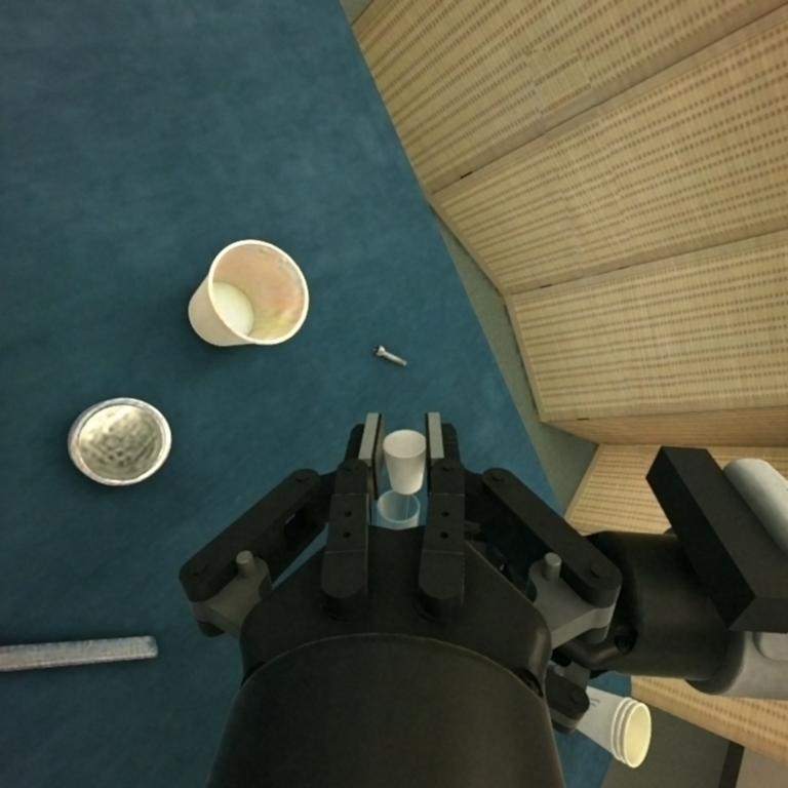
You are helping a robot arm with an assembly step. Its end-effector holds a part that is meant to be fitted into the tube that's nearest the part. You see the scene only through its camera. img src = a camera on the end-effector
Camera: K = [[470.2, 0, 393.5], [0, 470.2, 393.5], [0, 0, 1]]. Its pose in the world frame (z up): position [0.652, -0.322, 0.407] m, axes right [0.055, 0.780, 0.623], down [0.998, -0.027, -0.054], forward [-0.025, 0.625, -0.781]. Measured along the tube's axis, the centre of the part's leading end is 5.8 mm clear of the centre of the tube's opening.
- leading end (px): x=406, y=484
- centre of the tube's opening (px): x=398, y=504
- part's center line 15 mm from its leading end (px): x=405, y=461
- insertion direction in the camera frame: [-0.05, 0.81, 0.58]
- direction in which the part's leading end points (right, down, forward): [0.04, 0.84, 0.54]
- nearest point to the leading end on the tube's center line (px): x=399, y=496
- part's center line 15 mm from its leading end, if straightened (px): x=408, y=462
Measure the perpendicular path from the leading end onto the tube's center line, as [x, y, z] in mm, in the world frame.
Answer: [4.6, -7.3, 2.9]
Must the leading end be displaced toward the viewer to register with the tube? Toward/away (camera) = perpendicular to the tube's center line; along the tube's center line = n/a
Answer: yes
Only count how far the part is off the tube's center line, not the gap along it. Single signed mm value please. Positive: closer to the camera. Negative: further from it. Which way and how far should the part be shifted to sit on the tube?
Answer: 8.6
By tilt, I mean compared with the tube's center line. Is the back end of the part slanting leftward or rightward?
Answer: It slants leftward.
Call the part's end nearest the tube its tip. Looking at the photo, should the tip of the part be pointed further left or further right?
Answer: It should be pointed further left.
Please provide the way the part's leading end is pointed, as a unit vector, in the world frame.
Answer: [0.83, 0.34, -0.44]
